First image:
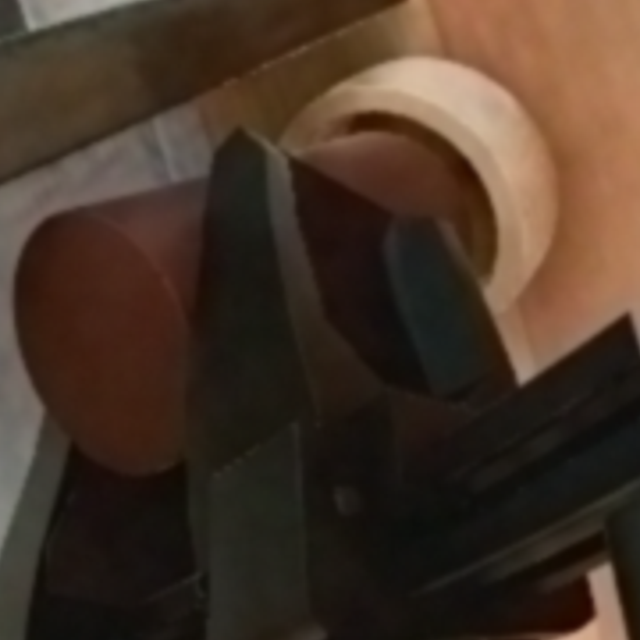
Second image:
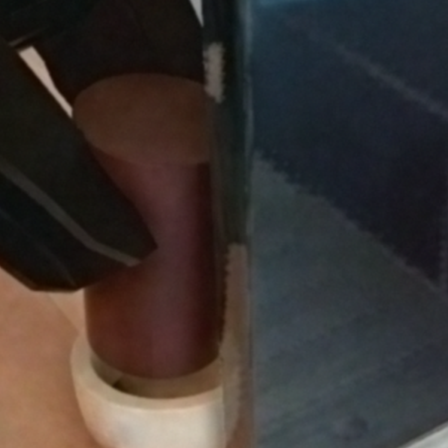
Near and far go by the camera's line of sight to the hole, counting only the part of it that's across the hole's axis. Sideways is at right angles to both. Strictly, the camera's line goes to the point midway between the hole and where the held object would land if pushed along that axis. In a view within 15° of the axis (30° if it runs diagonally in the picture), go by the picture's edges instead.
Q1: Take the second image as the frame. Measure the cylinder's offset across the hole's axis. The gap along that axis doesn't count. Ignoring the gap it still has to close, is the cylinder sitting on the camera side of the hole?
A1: Yes
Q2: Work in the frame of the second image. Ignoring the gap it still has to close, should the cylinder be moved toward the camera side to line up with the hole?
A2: No
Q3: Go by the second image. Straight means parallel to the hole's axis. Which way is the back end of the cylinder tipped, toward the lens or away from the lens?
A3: Toward the lens
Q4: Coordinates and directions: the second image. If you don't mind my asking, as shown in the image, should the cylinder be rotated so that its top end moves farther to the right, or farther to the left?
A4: Its top end should move 6.8° farther to the left.
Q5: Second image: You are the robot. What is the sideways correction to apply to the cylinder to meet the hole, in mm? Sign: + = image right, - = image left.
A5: +3 mm
